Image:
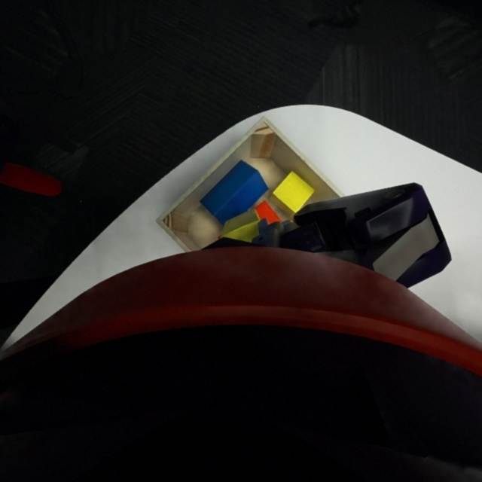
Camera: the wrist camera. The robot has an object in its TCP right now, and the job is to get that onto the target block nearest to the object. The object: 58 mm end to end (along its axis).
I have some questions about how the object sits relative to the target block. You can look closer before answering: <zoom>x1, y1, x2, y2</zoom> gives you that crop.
<zoom>180, 180, 300, 300</zoom>
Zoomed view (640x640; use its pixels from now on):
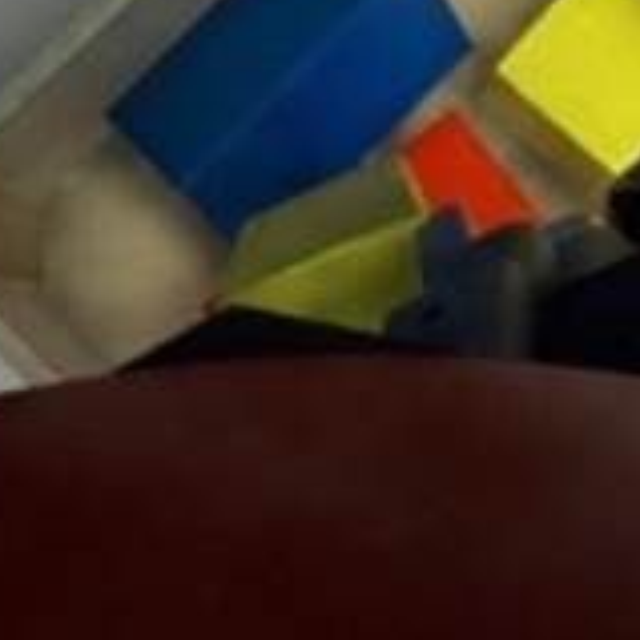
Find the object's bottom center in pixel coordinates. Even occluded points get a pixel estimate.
(357,262)
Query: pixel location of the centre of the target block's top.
(375,269)
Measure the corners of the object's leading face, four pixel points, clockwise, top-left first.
(240,222), (399,146), (472,302), (317,374)
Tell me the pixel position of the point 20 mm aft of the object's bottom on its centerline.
(358,288)
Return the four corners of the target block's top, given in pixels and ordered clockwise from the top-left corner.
(197,307), (453,105), (554,231), (298,435)
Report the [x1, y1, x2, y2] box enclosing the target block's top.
[197, 105, 554, 435]
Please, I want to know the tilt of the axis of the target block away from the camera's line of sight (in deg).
4
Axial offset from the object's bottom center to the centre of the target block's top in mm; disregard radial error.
Hard to tell when looking along the axis: probably 9 to 35 mm. A look from the side would help.
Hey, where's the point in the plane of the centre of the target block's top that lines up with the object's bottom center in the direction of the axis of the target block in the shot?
(356,270)
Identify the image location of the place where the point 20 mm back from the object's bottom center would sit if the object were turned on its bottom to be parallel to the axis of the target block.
(358,252)
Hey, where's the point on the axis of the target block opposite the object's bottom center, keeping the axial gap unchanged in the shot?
(377,261)
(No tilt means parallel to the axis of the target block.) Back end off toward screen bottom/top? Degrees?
Toward screen bottom, 16°
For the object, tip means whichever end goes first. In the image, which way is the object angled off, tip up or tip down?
Tip up
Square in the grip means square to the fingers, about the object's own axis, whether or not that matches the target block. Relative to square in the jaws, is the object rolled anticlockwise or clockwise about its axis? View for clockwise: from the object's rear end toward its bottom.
clockwise
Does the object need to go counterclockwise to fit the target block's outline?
Yes
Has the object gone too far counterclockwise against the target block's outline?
No
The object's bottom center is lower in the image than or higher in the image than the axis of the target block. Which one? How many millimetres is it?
0.1 mm lower
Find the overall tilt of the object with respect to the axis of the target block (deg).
16
